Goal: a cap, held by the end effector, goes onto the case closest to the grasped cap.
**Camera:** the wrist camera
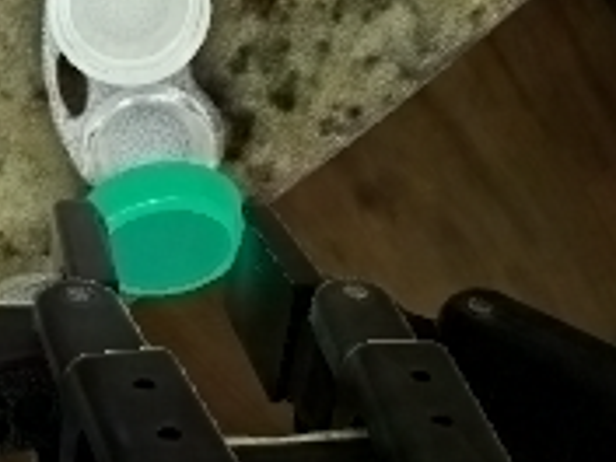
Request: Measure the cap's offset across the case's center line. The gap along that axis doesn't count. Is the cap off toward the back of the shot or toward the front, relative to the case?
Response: Toward the back
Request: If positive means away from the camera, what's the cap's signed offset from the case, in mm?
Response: +3.8 mm
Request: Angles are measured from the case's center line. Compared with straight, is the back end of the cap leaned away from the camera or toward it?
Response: Away from the camera
